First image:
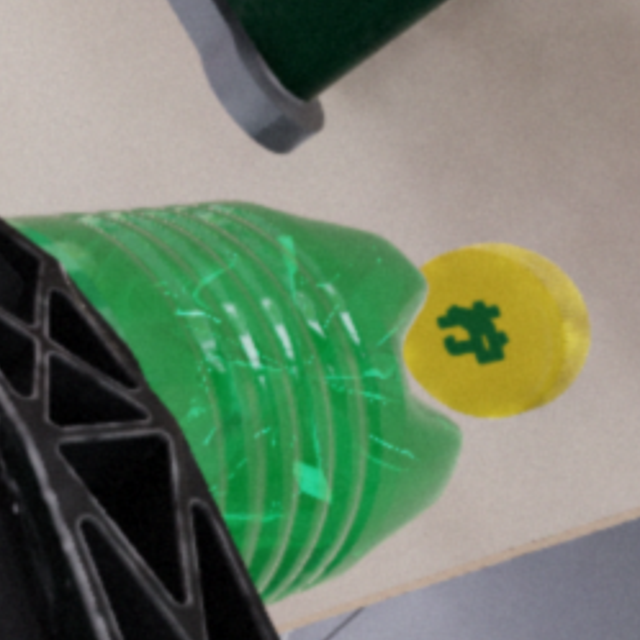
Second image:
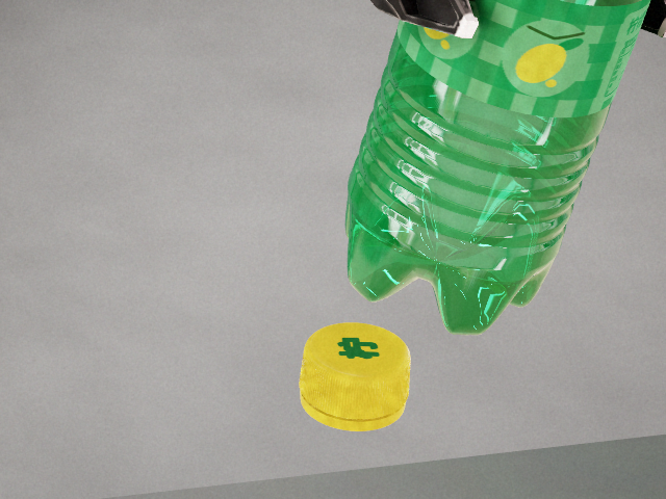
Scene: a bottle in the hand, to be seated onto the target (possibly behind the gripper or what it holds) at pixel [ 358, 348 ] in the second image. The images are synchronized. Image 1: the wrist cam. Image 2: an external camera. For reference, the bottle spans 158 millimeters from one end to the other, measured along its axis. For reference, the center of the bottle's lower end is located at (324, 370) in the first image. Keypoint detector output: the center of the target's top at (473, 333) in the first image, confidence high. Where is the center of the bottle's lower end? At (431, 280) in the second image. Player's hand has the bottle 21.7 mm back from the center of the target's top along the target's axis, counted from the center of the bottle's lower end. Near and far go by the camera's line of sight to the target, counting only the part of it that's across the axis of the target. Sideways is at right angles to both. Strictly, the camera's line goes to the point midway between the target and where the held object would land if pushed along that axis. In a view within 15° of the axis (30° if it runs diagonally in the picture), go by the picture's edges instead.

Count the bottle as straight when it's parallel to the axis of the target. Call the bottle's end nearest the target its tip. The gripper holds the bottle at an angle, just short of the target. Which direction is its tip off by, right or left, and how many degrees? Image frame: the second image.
Left, 10 degrees
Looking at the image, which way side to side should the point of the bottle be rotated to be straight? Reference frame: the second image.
Right
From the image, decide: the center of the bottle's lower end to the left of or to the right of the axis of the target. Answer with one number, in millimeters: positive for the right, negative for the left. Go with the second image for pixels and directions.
17.7
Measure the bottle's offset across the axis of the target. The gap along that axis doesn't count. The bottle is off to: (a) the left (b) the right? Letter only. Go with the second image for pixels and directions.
b
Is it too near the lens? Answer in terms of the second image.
No
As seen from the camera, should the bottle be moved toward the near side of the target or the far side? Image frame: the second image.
near
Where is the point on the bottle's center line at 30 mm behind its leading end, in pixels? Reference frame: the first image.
(203, 398)
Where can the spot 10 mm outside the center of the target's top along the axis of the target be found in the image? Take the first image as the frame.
(452, 339)
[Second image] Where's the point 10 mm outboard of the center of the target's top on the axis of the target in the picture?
(361, 317)
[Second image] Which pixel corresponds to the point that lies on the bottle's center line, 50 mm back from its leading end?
(484, 121)
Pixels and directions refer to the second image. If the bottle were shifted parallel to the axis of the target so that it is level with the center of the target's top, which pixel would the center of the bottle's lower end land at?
(423, 348)
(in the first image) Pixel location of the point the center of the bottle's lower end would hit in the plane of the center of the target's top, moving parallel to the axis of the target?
(377, 354)
